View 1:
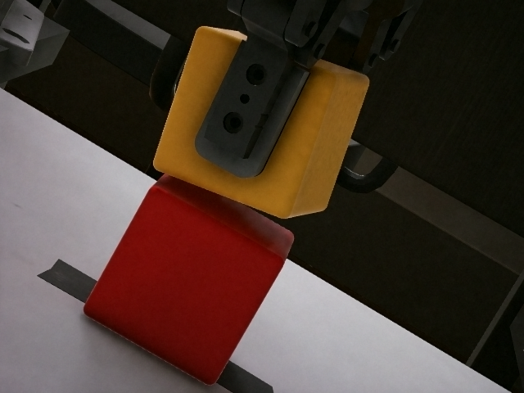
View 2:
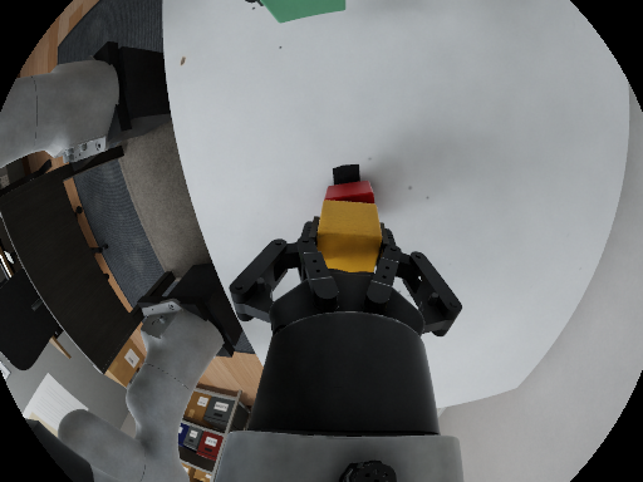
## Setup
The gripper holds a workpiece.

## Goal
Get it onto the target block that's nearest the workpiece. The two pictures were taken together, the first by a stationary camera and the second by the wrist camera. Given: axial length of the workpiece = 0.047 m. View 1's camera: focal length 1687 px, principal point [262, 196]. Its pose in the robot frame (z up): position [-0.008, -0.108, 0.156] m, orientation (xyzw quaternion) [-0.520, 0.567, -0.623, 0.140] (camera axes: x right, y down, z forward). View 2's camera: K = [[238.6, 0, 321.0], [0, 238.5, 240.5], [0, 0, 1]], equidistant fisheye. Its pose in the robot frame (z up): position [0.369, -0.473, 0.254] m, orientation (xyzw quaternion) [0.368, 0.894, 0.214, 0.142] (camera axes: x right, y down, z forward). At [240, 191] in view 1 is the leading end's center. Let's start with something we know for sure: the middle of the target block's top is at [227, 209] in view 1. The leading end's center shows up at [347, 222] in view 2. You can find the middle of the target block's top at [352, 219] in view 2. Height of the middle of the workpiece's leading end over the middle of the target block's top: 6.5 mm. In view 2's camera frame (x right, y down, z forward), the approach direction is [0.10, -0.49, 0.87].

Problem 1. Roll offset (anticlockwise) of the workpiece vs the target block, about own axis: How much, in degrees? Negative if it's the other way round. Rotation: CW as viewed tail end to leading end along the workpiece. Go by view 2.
-14
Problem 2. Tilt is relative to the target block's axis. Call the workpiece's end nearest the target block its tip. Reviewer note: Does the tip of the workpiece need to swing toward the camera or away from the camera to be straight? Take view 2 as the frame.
The tip needs to swing 11° away from the camera.
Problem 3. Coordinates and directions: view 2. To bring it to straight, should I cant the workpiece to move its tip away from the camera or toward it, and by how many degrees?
Tip away from the camera, 11°
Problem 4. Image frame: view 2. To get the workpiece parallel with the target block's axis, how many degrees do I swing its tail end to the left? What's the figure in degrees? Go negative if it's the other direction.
-1
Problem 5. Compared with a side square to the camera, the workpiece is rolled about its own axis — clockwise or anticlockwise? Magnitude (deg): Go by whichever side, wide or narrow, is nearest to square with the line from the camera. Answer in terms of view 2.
4° clockwise
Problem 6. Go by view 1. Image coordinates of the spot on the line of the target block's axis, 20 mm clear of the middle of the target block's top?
[258, 156]
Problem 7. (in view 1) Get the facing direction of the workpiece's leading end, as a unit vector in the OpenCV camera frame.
[-0.32, 0.94, 0.14]
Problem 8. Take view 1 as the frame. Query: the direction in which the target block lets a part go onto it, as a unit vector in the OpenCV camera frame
[-0.49, 0.85, 0.18]
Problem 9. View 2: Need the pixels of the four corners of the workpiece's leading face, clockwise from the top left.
[323, 199], [376, 203], [369, 243], [322, 240]
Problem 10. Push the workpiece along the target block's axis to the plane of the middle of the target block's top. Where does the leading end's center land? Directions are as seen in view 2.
[347, 219]
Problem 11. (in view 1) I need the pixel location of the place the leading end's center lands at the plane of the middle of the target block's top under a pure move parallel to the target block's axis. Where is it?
[230, 208]
